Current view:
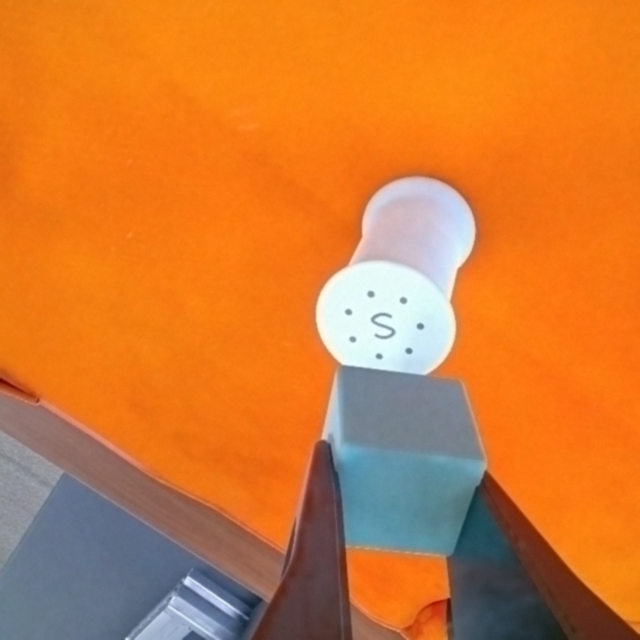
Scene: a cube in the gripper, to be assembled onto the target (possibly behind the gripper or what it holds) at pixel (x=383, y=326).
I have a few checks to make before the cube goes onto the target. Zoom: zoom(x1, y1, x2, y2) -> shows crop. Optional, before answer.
zoom(190, 130, 550, 490)
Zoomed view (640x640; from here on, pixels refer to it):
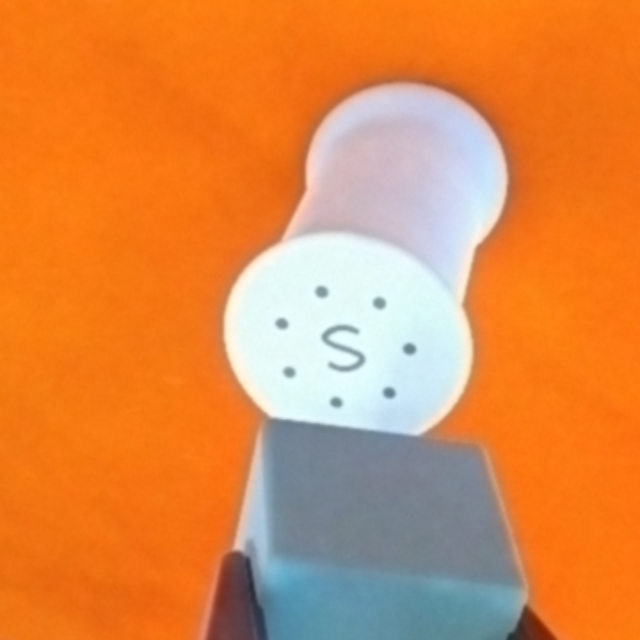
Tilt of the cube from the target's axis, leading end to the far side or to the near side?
far side
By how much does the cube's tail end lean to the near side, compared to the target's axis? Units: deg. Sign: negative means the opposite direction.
+3.3
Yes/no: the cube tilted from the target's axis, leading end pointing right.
no
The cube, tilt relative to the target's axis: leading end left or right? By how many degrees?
15.3 degrees left
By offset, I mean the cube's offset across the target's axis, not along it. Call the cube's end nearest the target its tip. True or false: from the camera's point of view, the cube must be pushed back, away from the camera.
False
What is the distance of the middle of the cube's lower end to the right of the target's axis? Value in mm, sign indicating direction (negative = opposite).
+6.4
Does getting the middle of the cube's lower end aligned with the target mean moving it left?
yes
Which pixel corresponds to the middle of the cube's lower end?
[352, 511]
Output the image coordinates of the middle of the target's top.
[343, 348]
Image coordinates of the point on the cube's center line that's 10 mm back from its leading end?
[361, 575]
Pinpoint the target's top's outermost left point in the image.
[223, 310]
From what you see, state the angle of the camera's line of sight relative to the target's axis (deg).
33.4
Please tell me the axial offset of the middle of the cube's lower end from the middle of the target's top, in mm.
17.7
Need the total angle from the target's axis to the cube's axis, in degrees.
15.7
